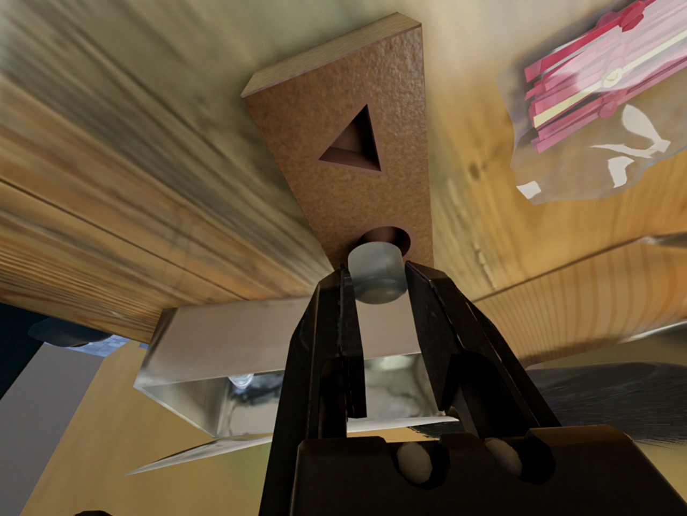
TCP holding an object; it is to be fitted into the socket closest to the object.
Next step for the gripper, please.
Swing the object's tail end 3.9 degrees to the right and 7.9 degrees nearer to the camera, pivoting on its leading end. Move the object 4.2 mm to the right. Then guide it straight in.
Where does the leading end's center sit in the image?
(374, 256)
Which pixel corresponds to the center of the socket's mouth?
(382, 247)
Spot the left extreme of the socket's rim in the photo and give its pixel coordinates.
(355, 253)
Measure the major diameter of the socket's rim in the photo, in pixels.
57 px
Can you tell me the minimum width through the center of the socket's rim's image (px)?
38 px
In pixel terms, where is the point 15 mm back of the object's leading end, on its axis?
(378, 289)
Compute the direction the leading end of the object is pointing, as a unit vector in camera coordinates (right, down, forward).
[-0.04, -0.84, 0.55]
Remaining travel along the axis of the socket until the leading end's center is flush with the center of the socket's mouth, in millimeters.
4.0 mm
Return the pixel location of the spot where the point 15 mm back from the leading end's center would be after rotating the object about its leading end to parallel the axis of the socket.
(380, 286)
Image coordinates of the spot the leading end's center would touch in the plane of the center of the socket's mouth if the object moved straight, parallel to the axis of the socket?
(372, 249)
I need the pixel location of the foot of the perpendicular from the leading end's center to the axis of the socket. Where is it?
(384, 254)
